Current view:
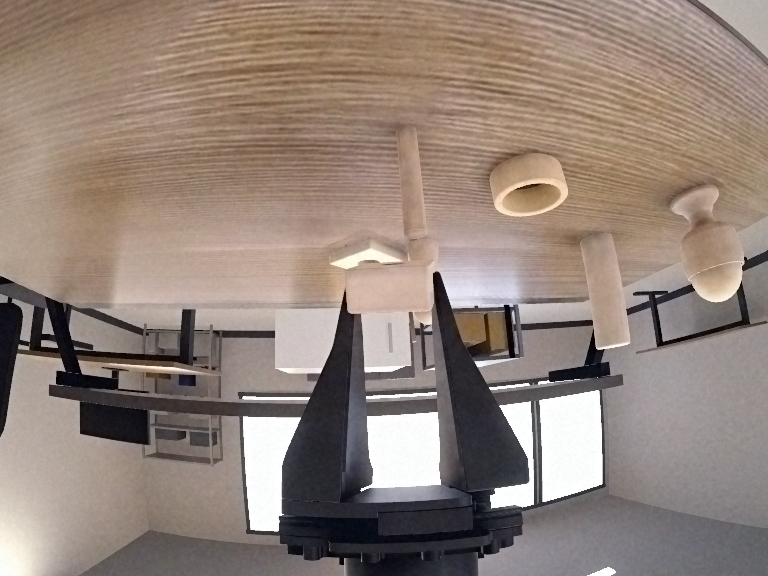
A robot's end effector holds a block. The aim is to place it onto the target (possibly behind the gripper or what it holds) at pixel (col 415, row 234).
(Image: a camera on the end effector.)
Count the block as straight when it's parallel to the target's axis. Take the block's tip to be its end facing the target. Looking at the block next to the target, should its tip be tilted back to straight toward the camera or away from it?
Its tip should be tilted back away from the camera.
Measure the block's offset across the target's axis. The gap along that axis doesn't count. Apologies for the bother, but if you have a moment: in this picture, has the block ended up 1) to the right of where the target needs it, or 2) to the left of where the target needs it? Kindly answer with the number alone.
2
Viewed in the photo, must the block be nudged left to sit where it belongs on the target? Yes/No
No
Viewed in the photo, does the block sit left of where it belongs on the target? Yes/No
Yes
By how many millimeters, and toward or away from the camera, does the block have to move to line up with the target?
4.7 mm toward the camera.
